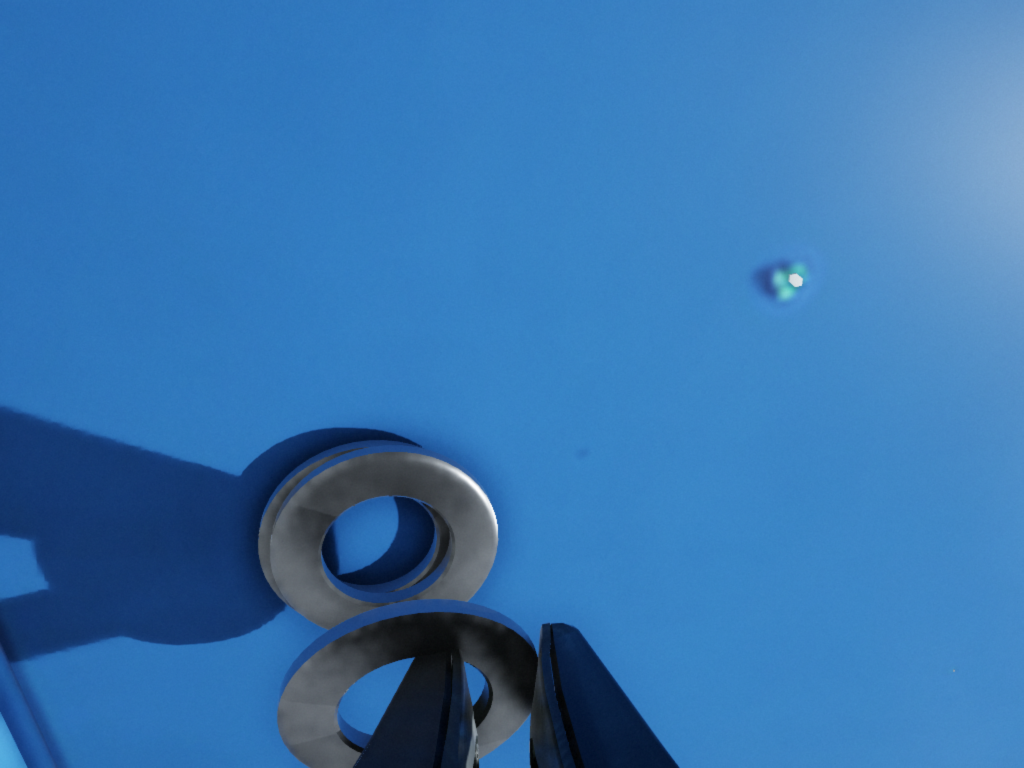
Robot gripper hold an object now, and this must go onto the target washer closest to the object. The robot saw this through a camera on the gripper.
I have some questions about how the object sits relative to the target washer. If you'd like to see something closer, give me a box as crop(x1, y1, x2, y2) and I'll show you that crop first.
crop(90, 258, 600, 768)
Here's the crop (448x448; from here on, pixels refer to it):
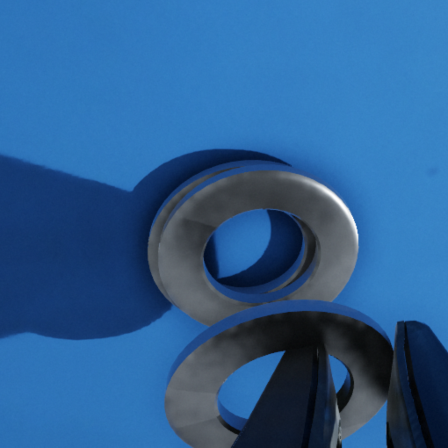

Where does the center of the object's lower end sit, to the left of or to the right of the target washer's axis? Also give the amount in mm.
0.6 mm right

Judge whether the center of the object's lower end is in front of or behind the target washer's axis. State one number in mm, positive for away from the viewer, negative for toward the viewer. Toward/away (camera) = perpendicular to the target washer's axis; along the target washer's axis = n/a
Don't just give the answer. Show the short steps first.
Leading end at (282, 378), target washer at (261, 259)
Gap along the axis ≈ 18.2 mm
Pushed straight on, it lands at (270, 289)
Its miss has a component of 31.1 px away from the viewer
Scale that way ≈ 5.26 px/mm
Offset = 31.1 / 5.26 = 5.9 mm
Answer: 5.9

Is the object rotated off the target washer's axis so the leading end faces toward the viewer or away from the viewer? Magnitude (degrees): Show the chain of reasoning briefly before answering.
If it were straight, the object would be seen about 46° from end-on
It's seen about 53° from end-on
Its back end leans 53 - 46 = 7° away from the viewer, so its leading end points toward the viewer
Answer: 7° toward
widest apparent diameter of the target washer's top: 202 px
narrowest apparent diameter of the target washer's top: 160 px
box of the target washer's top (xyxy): [158, 173, 359, 337]
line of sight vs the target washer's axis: 37°
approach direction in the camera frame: [-0.21, -0.43, 0.88]
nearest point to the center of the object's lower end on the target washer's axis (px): (273, 345)
